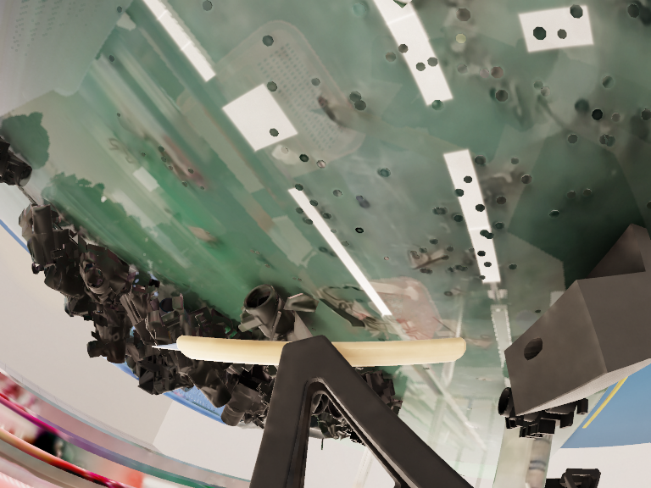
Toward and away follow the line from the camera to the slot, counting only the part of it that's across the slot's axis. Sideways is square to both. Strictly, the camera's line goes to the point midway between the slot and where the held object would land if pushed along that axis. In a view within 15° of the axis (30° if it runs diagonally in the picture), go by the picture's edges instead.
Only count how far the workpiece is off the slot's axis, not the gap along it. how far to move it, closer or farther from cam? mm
farther, 2 mm
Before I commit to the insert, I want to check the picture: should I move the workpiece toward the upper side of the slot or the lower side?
Move it toward the lower side in the picture.
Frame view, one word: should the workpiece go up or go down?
down
